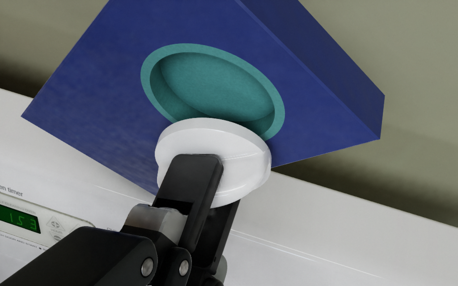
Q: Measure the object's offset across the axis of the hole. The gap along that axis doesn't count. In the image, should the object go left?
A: Yes
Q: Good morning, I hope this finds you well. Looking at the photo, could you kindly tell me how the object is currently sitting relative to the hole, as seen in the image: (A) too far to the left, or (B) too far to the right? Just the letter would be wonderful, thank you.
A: B
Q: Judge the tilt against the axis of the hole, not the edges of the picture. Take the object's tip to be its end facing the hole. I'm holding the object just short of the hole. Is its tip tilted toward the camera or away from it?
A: Away from the camera.
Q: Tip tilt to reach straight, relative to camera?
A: 7° toward the camera.
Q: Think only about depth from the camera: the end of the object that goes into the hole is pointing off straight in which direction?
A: Away from the camera
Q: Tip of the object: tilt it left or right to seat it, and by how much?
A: Right by 8°
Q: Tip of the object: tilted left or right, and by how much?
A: Left by 8°
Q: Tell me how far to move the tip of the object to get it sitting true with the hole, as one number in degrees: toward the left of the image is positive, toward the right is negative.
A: -8°
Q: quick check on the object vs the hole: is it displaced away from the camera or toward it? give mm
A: away from the camera, 24.0 mm
